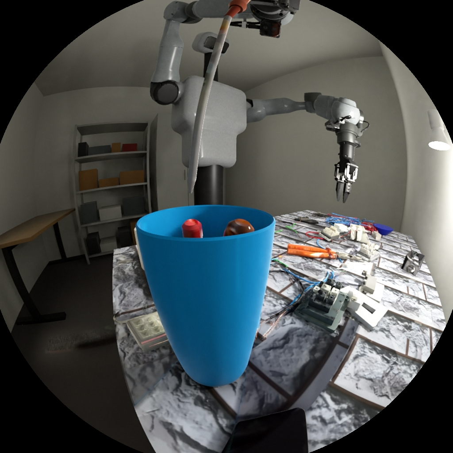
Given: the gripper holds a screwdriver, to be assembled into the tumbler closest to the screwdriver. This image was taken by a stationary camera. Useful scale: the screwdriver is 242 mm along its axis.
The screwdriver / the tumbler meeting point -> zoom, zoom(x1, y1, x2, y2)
zoom(70, 60, 330, 320)
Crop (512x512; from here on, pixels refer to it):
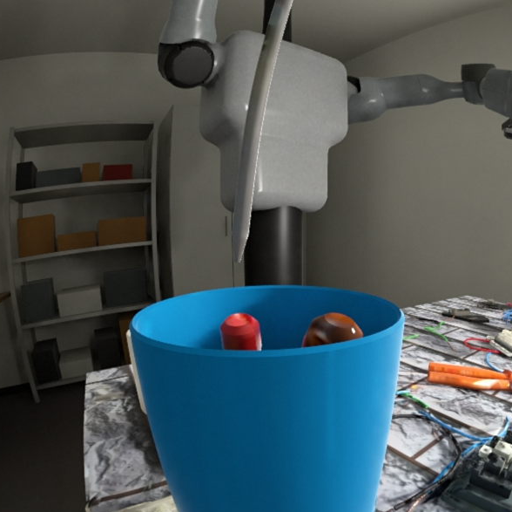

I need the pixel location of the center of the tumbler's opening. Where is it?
(266, 306)

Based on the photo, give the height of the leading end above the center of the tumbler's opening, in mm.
14.0

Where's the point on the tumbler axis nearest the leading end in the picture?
(265, 261)

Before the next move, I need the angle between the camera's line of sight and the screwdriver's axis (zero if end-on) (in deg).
78

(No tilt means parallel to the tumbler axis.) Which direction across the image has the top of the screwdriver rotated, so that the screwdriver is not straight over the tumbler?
Right

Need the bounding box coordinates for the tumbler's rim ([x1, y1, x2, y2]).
[137, 286, 397, 350]

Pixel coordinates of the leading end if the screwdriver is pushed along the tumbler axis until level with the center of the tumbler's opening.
(238, 306)

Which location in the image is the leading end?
(236, 261)

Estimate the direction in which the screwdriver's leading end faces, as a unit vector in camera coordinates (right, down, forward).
[-0.23, 0.90, 0.36]

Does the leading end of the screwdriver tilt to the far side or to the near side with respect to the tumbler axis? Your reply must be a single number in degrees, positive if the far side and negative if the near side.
8
